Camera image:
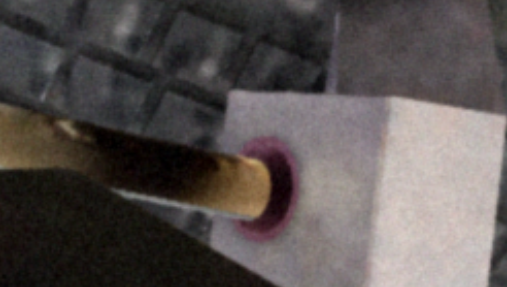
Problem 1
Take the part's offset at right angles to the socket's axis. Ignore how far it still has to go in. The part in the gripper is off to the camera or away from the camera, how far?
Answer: To the camera, 2.9 mm.
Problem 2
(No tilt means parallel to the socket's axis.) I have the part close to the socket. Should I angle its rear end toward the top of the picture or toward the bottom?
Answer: Bottom
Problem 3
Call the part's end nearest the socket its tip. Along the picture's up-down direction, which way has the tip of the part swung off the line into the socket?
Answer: Downward
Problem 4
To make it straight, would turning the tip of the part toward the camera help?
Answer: No
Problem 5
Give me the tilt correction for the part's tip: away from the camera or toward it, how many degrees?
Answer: Away from the camera, 3°
